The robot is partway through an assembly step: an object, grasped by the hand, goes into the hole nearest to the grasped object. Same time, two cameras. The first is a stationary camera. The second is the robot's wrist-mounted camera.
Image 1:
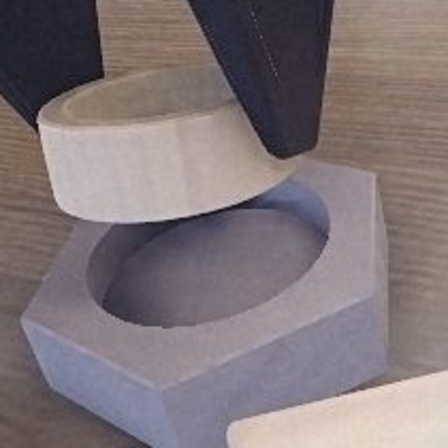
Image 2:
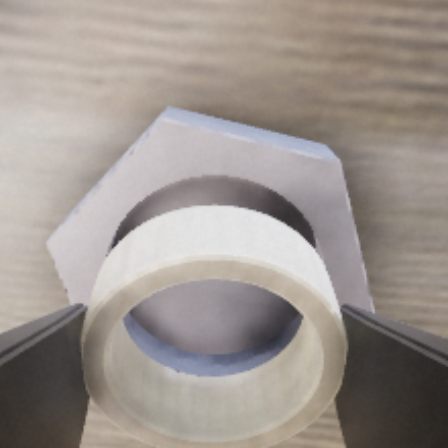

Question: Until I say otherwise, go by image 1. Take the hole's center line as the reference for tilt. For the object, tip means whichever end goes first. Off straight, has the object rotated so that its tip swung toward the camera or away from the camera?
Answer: Toward the camera
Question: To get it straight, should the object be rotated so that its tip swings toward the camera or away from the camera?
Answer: Away from the camera
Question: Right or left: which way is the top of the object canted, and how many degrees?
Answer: Right, 6 degrees
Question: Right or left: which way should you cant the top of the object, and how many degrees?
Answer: Left, 6 degrees
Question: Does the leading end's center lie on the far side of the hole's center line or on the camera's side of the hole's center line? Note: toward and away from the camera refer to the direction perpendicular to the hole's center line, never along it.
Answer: camera's side
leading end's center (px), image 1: [179, 171]
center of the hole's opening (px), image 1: [207, 240]
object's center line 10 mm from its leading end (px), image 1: [169, 115]
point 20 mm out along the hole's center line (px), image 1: [178, 146]
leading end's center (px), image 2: [212, 308]
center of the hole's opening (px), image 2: [214, 281]
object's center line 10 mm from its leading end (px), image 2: [213, 347]
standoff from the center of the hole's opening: 1.64 cm
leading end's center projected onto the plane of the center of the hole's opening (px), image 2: [212, 271]
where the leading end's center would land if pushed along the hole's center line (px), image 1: [203, 247]
